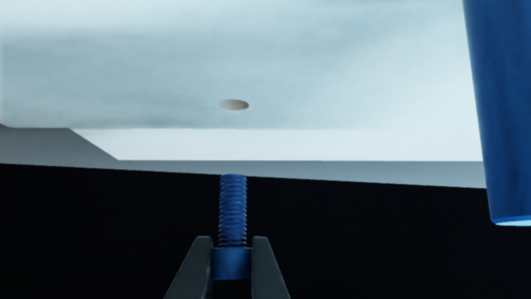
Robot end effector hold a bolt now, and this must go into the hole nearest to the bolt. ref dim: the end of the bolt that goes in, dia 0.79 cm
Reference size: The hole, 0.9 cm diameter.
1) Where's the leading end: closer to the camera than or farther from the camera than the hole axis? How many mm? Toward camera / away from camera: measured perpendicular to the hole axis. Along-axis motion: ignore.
8.8 mm farther

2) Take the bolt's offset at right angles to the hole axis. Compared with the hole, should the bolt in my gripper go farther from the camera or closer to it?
It should go closer to the camera.
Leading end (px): (233, 176)
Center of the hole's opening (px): (232, 105)
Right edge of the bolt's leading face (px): (247, 176)
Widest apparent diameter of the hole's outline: 33 px
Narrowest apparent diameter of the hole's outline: 11 px
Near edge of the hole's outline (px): (232, 99)
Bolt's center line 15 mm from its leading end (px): (232, 229)
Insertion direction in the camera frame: [0.00, -0.97, 0.24]
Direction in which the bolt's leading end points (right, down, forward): [-0.01, -0.97, 0.25]
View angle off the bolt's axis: 79 deg
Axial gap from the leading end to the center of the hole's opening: 18.4 mm
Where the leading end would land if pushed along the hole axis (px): (234, 115)
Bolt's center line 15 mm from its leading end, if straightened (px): (232, 229)
